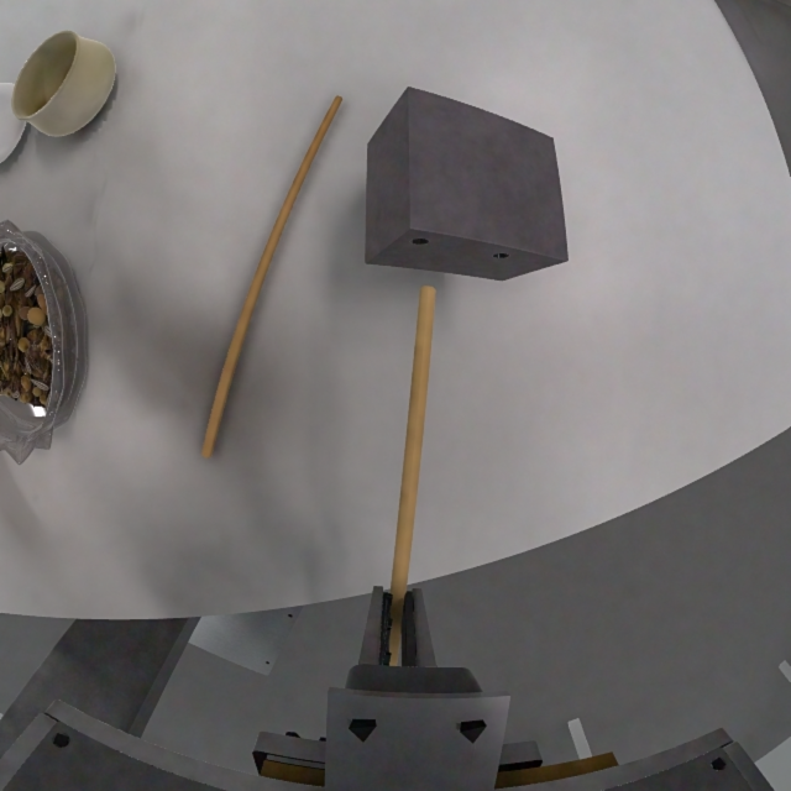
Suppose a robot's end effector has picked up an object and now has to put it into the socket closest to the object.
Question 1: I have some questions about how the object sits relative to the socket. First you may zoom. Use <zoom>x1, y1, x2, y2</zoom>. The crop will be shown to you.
<zoom>310, 170, 490, 350</zoom>
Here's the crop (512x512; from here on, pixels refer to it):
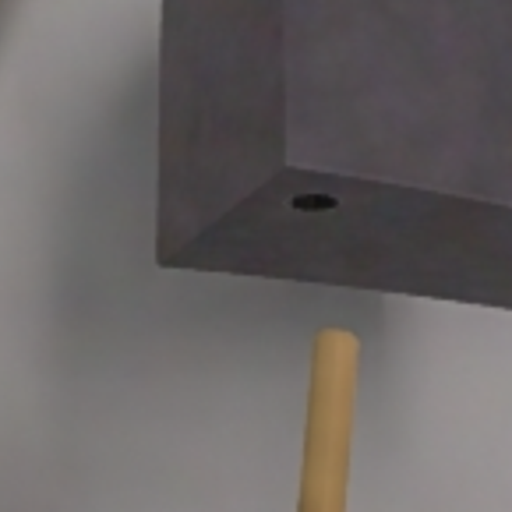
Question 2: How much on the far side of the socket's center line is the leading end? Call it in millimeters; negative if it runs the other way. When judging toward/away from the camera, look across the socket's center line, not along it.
-7.0
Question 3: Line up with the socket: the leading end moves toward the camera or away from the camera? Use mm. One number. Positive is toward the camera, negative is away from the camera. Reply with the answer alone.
-7.0
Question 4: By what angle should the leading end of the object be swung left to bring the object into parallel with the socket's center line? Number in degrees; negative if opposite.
+5.3
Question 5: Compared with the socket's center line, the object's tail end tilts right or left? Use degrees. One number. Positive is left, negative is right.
+5.3
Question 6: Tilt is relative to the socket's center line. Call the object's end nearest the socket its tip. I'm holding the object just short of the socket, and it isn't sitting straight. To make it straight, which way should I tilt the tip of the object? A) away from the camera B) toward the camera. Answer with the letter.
A
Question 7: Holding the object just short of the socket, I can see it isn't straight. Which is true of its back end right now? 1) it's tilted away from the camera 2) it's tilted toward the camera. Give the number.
1
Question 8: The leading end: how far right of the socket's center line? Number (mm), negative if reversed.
+2.4
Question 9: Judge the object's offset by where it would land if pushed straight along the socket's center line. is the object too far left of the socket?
no
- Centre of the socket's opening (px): [313, 202]
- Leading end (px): [337, 330]
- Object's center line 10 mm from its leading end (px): [329, 423]
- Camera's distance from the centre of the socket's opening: 13.4 cm
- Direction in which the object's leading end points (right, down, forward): [0.08, -0.97, -0.24]
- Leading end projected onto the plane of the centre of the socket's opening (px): [334, 182]
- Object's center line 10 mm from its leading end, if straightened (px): [338, 423]
